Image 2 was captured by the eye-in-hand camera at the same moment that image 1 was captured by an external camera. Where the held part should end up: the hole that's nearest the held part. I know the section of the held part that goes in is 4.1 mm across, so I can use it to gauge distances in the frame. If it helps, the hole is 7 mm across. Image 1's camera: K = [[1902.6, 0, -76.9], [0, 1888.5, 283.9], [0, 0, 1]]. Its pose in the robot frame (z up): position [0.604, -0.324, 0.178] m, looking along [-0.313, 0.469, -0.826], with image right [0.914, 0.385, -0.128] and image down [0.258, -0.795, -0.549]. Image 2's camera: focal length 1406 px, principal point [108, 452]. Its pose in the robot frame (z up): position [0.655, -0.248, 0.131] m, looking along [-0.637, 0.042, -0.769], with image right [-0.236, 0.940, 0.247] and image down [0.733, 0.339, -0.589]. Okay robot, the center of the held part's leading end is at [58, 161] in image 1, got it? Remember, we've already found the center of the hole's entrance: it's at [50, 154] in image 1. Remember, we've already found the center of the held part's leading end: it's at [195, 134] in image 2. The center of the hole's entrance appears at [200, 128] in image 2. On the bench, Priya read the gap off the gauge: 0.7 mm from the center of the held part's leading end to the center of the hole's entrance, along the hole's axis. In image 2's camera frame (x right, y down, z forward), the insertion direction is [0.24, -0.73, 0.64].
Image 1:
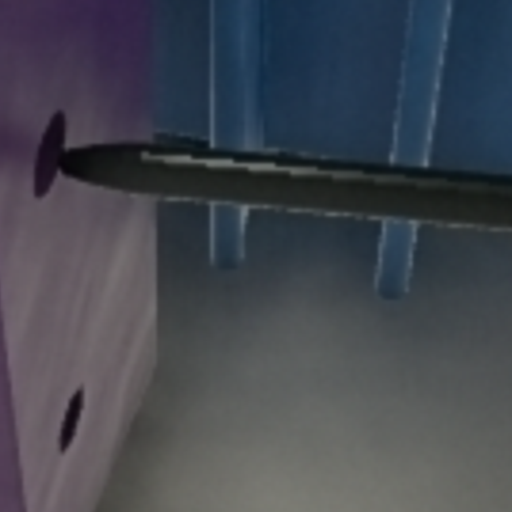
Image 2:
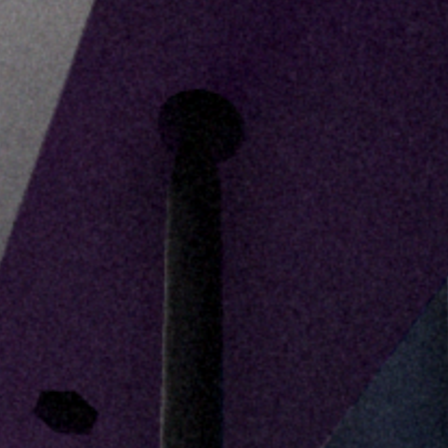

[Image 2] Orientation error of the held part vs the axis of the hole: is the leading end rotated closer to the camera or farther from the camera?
closer
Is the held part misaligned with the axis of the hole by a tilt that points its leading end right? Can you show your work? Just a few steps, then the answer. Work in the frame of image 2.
Leading end at [195, 134]
20 mm back along its center line: [193, 328]
If it were straight, that would be at [138, 306]
The difference has a component of 59.5 px right
At about 14.38 px/mm, that's 59.5 / 14.38 = 4.1 mm
Its back end leans asin(4.1 / 20) = 12° that way, so its leading end points left
So: no
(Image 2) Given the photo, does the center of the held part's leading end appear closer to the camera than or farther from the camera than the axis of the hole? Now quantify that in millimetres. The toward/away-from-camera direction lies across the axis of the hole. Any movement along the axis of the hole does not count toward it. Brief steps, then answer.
Image 2: leading end at [195, 134], hole at [200, 128]
Image 1: leading end at [58, 161], hole at [50, 154]
Let g be the gap along the axis, d the offset away from image 2's camera, and s the offset to the right in image 2
s ≈ -0.3 mm
In image 2 it looks 0.6 mm out along the axis: 0.6 g + 0.8 d = 0.6
In image 1 it looks 0.7 mm out along the axis: 0.96 g + 0.23 d + 0.14 s = 0.7
Solving: g = 0.7 mm, d = 0.2 mm
So: farther, 0.2 mm
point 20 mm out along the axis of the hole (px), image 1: [307, 219]
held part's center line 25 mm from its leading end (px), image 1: [394, 192]
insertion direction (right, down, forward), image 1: [-0.91, -0.26, 0.31]
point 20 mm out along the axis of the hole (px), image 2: [144, 298]
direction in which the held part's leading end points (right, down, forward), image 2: [0.04, -0.80, 0.59]
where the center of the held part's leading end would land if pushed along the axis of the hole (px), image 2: [196, 129]
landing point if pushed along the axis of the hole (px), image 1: [49, 159]
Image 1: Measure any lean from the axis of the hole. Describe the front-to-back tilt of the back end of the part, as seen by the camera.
Leaning away from the camera
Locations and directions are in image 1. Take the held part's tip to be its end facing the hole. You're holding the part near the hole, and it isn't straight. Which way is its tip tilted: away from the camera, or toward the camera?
toward
